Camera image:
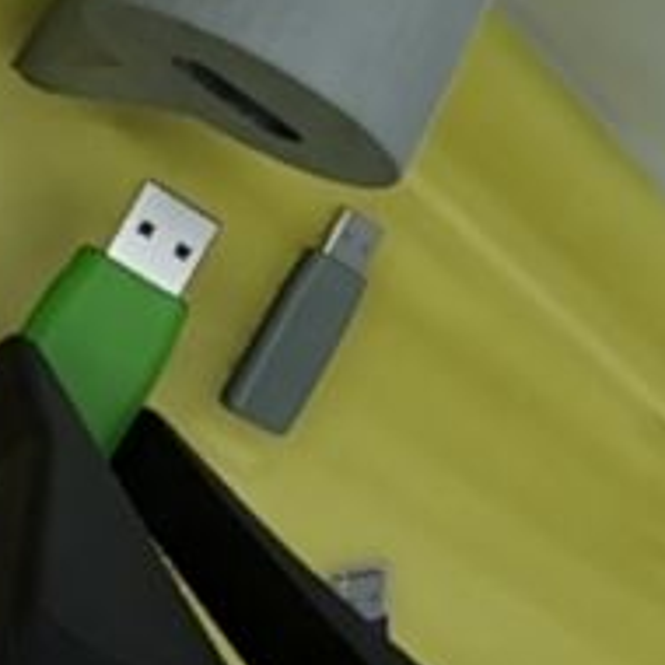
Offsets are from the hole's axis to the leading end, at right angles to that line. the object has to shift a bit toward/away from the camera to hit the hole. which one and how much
toward, 4.7 mm
